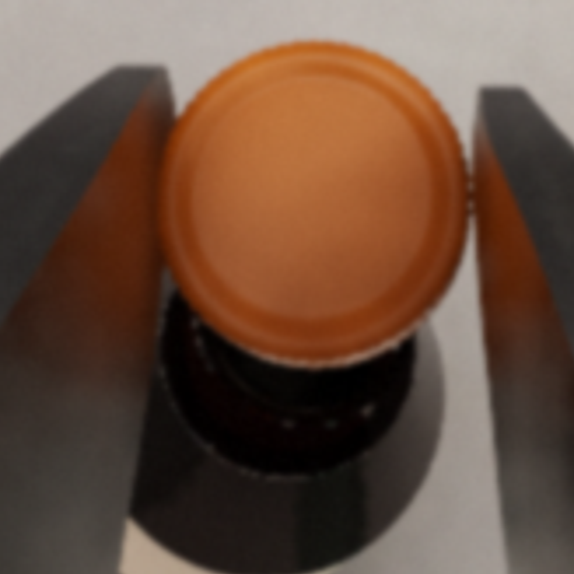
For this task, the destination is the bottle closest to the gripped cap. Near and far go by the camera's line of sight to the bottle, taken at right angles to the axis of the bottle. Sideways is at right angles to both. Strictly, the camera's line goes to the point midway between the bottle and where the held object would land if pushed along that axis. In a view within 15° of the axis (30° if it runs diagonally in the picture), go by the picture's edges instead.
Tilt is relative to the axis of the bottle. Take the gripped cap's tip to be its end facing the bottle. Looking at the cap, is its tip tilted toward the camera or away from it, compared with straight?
away
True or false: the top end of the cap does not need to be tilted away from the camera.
False
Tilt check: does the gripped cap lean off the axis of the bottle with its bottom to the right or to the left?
Right
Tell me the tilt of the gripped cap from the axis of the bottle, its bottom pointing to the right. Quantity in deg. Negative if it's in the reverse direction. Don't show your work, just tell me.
4
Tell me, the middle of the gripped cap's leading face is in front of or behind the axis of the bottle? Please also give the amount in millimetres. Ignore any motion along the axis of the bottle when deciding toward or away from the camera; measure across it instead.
Behind, 3 mm
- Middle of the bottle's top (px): (308, 307)
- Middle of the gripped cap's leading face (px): (319, 212)
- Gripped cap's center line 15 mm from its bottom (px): (312, 197)
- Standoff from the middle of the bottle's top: 19 mm
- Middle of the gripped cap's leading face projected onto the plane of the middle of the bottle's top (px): (293, 267)
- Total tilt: 17 deg
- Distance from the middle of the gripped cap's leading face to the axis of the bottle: 5 mm
